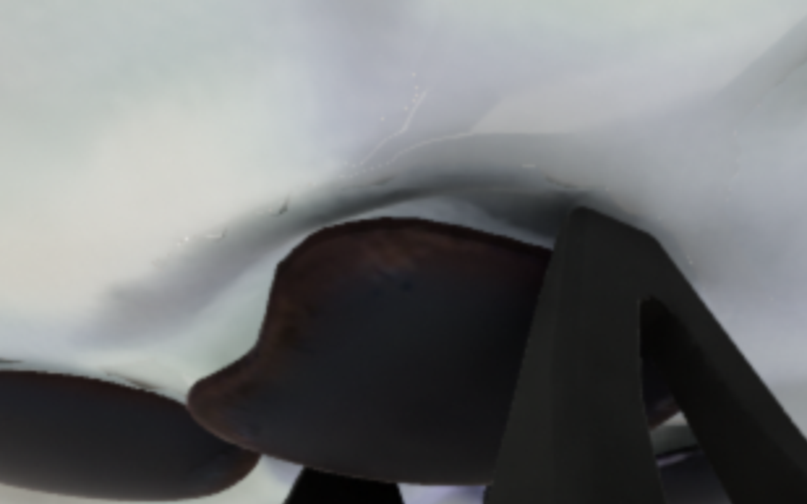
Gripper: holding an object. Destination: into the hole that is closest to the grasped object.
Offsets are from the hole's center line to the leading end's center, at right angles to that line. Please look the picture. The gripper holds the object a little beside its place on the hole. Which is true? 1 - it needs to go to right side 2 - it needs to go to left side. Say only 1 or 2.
1

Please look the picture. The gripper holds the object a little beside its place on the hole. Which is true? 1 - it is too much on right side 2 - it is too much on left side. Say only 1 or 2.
2

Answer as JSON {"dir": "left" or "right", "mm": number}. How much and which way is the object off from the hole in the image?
{"dir": "left", "mm": 3.6}

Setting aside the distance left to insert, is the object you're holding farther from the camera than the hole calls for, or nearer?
Nearer

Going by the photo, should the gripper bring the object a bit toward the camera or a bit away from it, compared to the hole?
A bit away from the camera, 8.9 mm.

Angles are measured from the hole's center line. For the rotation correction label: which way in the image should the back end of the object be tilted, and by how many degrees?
Left, 2°

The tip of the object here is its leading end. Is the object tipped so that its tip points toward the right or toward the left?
Its tip points toward the left.
